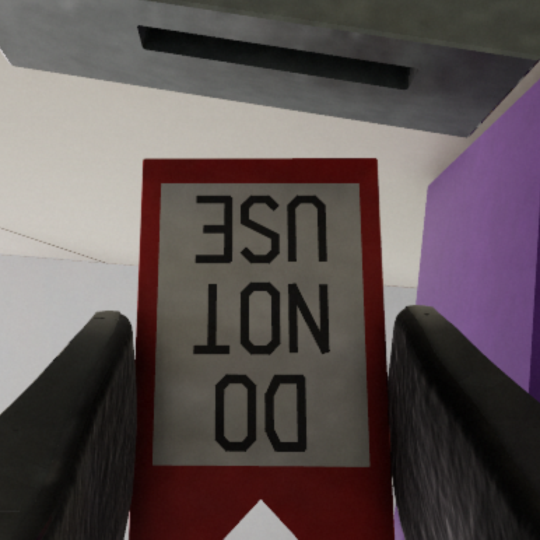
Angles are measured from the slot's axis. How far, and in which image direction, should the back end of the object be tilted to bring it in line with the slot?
9° to the left

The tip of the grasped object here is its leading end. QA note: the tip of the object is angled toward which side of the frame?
Left

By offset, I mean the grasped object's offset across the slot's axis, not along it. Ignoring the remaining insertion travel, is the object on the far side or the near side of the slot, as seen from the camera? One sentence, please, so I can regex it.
It is on the far side.
